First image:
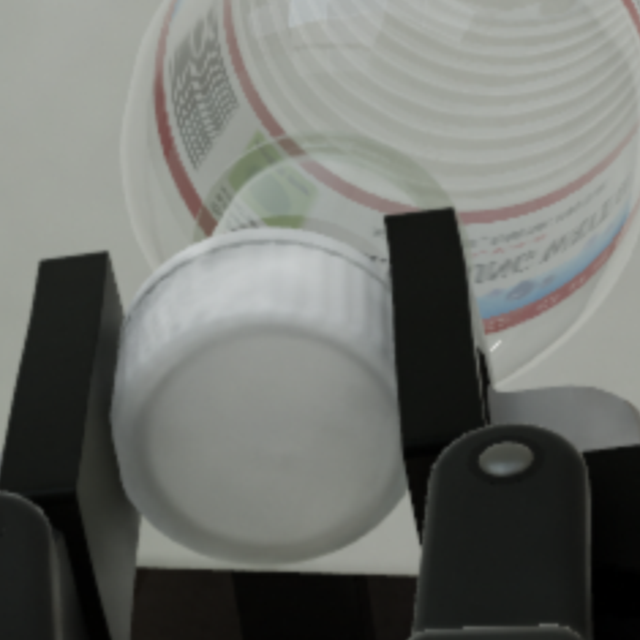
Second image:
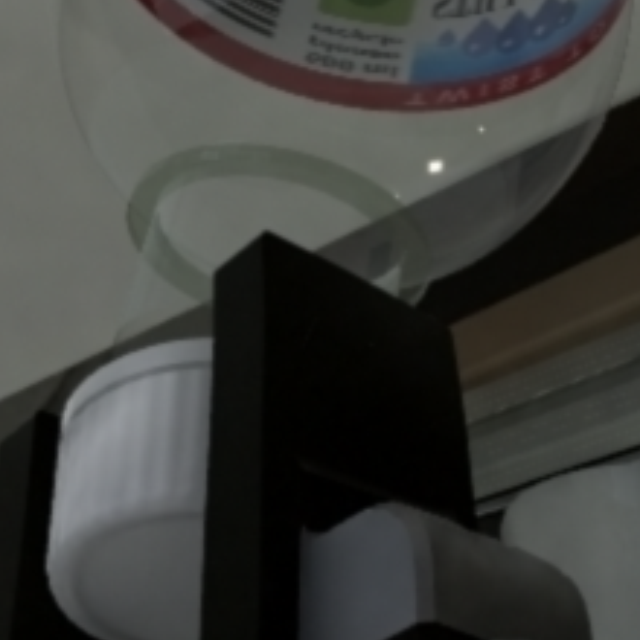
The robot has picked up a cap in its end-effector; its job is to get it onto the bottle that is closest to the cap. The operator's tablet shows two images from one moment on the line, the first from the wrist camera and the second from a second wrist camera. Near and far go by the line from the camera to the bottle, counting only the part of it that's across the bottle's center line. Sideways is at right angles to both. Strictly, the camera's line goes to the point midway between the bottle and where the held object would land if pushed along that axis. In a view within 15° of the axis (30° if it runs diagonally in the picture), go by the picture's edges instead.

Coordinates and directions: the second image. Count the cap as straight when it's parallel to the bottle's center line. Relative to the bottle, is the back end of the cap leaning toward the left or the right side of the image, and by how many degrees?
Toward the right side, 10 degrees
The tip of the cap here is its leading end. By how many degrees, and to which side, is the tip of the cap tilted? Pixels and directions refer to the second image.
10° to the left
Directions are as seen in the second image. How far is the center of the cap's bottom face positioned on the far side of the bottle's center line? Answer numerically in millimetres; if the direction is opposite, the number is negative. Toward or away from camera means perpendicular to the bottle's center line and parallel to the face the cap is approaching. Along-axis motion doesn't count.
2
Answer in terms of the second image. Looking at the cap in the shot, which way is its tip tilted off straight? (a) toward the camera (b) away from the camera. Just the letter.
b
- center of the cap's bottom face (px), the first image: (268, 356)
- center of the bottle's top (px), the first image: (329, 267)
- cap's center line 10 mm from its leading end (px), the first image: (266, 416)
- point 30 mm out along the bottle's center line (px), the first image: (262, 417)
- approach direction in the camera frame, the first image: [0.19, -0.33, 0.93]
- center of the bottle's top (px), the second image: (275, 251)
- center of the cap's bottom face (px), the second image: (219, 435)
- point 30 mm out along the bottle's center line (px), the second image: (201, 556)
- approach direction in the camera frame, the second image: [0.20, -0.72, 0.67]
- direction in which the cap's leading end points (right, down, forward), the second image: [0.01, -0.65, 0.76]
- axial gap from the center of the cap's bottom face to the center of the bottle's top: 18 mm
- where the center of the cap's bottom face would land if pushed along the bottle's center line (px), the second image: (263, 260)
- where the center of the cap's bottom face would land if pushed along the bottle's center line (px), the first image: (308, 270)
